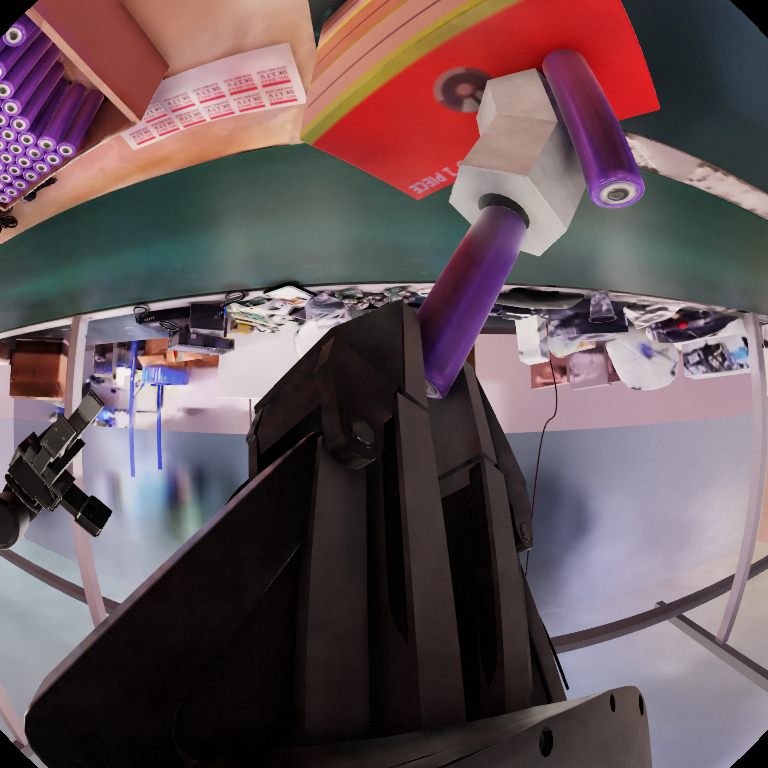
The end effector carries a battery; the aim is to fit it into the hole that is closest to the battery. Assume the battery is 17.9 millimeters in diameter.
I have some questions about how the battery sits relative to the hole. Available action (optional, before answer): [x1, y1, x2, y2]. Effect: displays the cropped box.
[370, 160, 610, 400]
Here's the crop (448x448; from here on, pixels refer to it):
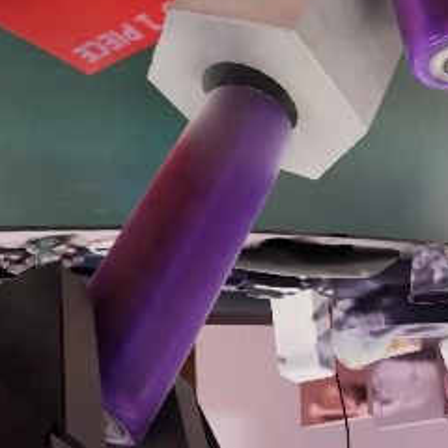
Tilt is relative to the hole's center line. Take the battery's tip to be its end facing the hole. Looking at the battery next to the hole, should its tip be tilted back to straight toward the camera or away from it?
Its tip should be tilted back toward the camera.
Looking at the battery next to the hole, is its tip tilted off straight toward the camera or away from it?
Its tip is tilted off away from the camera.
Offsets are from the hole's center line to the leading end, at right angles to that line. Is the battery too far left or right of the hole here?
right
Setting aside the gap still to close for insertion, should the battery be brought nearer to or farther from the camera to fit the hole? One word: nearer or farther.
nearer
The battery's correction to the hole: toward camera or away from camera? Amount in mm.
Toward camera, 1.8 mm.
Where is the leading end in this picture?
(248, 121)
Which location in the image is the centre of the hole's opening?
(249, 100)
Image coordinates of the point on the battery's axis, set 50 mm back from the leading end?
(130, 332)
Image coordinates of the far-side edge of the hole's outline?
(235, 124)
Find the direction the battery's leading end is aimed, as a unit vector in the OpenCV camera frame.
[0.50, -0.83, 0.24]
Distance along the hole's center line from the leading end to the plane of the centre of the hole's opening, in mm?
3.1 mm
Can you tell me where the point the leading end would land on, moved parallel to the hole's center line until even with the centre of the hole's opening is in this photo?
(254, 109)
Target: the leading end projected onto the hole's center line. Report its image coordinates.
(242, 111)
